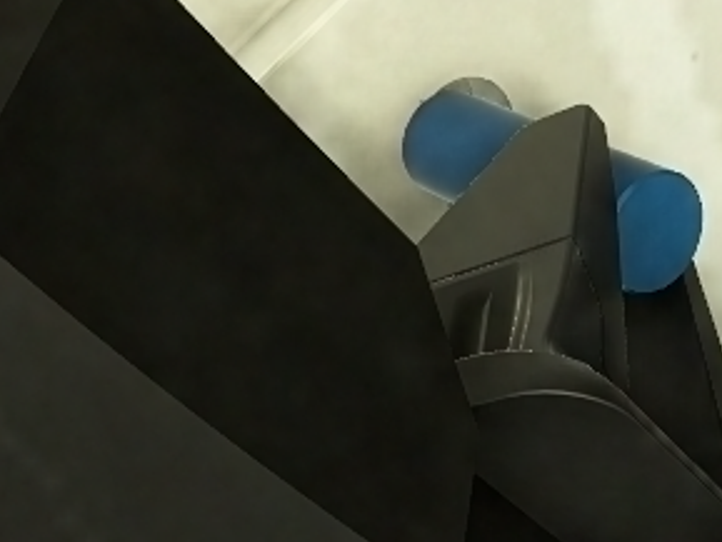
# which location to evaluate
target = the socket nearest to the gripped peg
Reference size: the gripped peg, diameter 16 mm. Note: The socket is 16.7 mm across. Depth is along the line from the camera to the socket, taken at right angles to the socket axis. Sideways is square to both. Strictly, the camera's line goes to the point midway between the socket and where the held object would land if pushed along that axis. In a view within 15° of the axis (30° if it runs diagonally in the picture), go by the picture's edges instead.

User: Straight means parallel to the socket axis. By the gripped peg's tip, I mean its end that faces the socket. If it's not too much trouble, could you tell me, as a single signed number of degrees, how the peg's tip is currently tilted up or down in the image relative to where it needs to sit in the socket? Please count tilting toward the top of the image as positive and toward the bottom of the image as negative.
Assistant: -5.0°
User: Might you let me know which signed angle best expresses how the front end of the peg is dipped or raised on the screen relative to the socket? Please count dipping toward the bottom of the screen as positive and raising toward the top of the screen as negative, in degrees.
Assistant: +5.0°
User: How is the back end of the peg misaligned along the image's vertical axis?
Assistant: Tilted up
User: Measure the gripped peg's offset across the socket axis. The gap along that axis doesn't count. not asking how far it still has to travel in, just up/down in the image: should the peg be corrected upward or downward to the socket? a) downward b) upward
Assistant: b
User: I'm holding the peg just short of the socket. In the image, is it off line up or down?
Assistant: down
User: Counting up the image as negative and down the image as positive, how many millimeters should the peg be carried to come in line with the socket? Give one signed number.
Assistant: -3.2 mm
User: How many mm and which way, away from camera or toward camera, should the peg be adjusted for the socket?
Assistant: 4.9 mm away from the camera.
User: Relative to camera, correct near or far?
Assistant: Far
